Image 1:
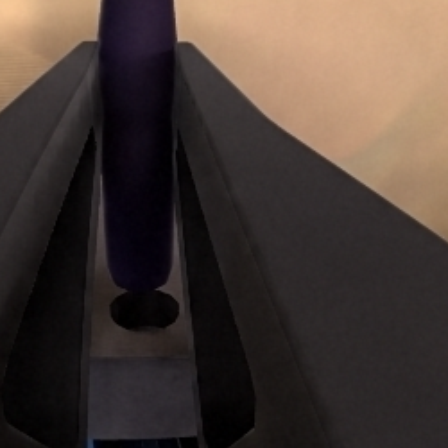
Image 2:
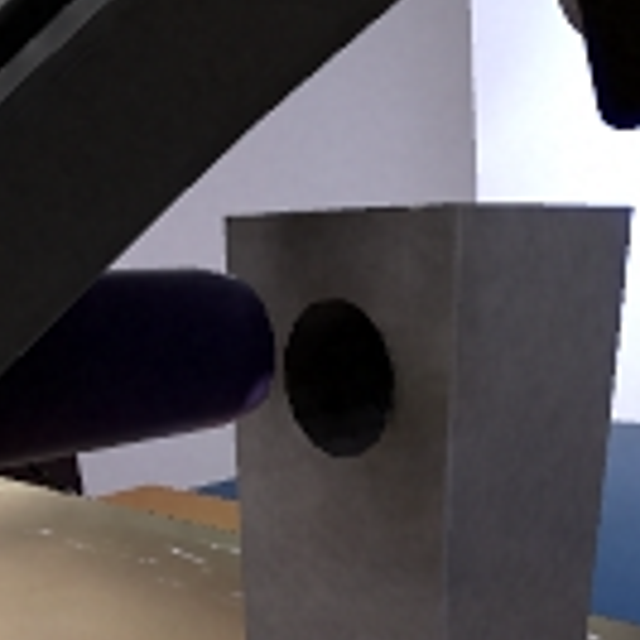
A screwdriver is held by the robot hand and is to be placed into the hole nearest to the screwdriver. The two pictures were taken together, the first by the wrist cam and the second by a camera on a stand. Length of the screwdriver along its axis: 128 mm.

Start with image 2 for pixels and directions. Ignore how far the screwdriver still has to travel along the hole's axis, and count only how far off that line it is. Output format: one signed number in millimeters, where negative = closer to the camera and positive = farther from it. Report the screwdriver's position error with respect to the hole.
-1.5
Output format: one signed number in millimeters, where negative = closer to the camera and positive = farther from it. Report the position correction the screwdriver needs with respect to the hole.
1.5
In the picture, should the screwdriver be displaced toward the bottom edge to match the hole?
Yes
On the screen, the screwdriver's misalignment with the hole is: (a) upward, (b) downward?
(a) upward
